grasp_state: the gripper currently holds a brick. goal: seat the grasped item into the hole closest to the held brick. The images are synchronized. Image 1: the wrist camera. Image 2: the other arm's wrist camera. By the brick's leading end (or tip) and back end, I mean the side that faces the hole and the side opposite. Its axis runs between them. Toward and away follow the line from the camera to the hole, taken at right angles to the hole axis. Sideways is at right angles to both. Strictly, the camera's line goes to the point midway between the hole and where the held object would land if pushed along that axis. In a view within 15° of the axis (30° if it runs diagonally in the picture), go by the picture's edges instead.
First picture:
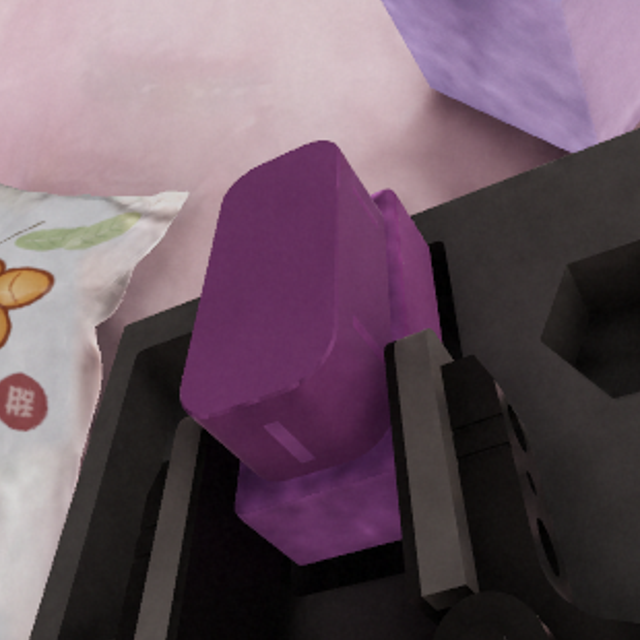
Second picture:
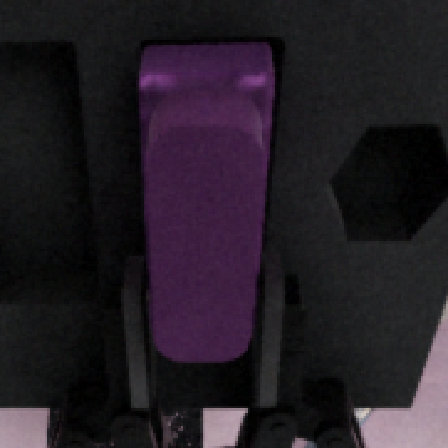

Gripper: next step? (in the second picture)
It's lined up and straight, so slide it straight in.
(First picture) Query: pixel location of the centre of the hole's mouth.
[378, 390]
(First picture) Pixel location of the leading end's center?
[371, 380]
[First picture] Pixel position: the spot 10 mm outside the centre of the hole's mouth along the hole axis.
[354, 361]
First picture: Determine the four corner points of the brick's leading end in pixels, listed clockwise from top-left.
[309, 289], [428, 243], [468, 522], [294, 568]
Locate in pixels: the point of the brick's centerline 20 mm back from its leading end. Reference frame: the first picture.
[319, 317]
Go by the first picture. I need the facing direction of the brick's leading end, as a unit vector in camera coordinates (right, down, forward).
[0.46, 0.68, 0.56]
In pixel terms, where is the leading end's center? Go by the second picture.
[204, 186]
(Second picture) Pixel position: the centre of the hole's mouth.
[206, 189]
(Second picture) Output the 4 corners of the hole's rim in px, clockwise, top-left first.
[136, 39], [285, 37], [260, 302], [147, 302]
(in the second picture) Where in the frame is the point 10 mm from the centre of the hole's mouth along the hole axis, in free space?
[206, 208]
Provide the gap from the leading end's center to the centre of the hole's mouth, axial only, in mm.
2
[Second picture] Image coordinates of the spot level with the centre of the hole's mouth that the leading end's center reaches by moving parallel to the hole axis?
[204, 183]
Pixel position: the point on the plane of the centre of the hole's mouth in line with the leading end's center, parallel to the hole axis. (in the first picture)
[375, 385]
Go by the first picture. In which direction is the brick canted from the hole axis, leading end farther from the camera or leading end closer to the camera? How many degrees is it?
2° closer
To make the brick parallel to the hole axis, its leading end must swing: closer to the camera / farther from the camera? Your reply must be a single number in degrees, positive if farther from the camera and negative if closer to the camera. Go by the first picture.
2
